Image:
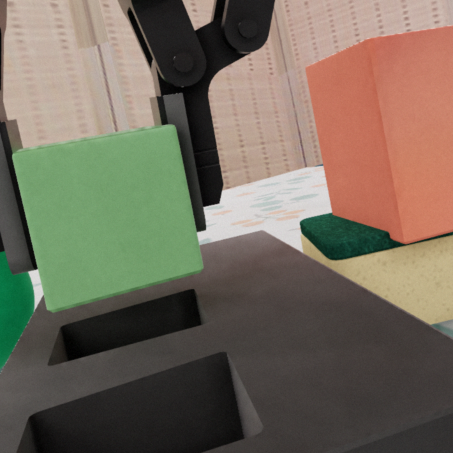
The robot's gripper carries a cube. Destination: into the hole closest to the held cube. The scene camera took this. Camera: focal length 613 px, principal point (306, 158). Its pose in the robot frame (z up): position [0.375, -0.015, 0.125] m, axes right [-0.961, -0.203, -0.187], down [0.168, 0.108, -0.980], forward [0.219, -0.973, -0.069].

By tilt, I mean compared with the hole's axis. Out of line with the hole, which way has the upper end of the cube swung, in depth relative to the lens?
Toward the lens
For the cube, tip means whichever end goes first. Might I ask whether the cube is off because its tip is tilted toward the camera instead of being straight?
No
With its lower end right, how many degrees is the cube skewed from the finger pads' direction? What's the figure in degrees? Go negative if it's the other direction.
-0.1
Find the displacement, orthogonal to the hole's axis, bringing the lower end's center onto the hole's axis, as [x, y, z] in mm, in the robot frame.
[-0.7, 1.6, 0.0]
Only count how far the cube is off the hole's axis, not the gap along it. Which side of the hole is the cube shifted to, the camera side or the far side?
The far side, 1.8 mm.
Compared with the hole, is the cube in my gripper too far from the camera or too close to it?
It's too far from the camera.
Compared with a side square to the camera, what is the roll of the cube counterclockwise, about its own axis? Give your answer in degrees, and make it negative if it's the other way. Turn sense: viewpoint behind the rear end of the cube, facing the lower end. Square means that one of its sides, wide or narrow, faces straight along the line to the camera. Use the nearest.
4.0
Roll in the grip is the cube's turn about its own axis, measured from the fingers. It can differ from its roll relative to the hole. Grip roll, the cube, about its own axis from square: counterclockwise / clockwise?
Counterclockwise
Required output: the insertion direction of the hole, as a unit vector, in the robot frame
[0.00, 0.00, -1.00]
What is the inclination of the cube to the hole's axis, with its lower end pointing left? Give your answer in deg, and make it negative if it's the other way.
0.3
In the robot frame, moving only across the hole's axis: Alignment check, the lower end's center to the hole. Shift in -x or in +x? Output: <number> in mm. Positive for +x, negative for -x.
-0.7
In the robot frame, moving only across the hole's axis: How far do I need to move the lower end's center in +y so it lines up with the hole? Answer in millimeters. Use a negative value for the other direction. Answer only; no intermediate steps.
1.6
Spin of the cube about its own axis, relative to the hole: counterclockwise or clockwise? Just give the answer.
Counterclockwise
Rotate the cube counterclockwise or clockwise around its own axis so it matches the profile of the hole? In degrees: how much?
Clockwise, 6.3 deg
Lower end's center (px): (121, 276)
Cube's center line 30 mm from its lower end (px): (99, 167)
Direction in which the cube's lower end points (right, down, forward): [0.17, 0.98, 0.11]
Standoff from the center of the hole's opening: 12.4 mm
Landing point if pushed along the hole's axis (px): (131, 320)
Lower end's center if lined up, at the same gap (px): (121, 277)
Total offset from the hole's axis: 1.8 mm
